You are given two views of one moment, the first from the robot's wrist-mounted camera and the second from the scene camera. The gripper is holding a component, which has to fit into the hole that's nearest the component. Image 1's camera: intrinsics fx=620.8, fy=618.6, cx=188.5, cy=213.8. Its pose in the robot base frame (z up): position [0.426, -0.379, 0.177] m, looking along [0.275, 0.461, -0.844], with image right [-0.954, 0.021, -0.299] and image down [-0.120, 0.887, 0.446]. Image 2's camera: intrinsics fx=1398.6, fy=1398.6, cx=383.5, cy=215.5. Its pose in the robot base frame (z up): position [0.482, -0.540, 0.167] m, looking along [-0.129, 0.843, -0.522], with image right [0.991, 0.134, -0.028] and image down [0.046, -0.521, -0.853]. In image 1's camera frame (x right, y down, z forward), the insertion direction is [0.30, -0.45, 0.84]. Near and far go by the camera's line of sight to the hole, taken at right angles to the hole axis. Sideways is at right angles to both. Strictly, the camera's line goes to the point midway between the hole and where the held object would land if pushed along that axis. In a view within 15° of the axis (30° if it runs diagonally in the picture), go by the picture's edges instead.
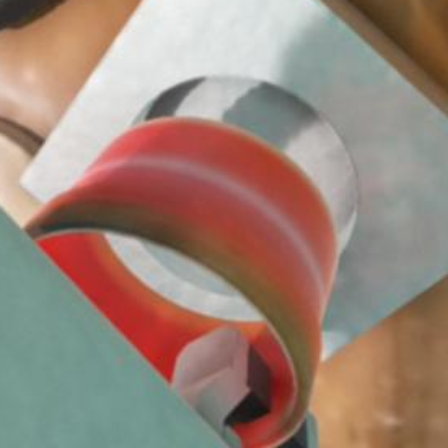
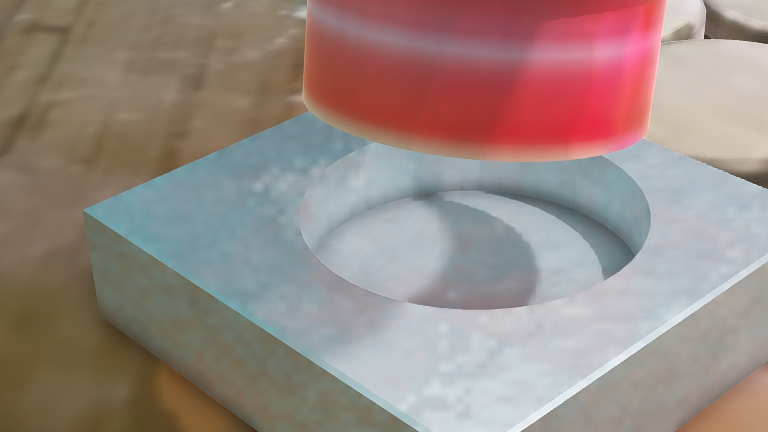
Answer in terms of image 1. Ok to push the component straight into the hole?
No. Swing the component's back end 12° toward the camera, pivoting on its leading end. Then slide it straight in.
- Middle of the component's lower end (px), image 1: (207, 231)
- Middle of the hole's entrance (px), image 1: (230, 195)
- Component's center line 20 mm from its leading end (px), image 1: (177, 285)
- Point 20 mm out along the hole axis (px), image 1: (211, 228)
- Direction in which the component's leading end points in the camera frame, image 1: [0.36, -0.60, 0.72]
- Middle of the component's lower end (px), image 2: (474, 105)
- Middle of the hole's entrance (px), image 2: (473, 208)
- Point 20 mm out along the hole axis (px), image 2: (474, 119)
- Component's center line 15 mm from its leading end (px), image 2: (482, 27)
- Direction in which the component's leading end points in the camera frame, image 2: [-0.07, 0.93, 0.36]
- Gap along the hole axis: 23.5 mm
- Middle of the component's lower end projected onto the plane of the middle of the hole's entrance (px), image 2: (474, 211)
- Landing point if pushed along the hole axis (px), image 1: (230, 192)
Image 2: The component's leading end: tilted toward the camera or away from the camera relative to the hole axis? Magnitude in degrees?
Toward, 11°
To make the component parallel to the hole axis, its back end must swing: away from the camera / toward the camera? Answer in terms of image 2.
Toward
